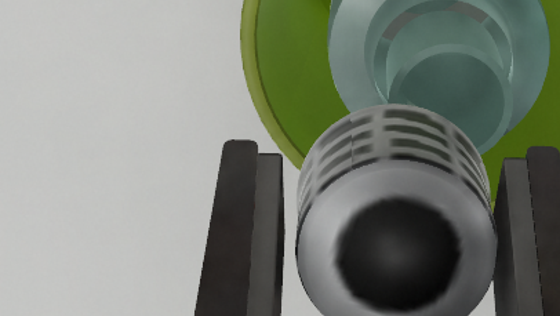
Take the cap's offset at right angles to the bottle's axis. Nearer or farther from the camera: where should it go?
nearer
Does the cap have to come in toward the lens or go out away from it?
in
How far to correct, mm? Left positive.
-10.4 mm
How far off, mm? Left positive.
10.4 mm
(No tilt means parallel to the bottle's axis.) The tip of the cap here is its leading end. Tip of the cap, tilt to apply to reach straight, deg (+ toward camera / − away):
4°
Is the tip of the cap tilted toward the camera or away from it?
away
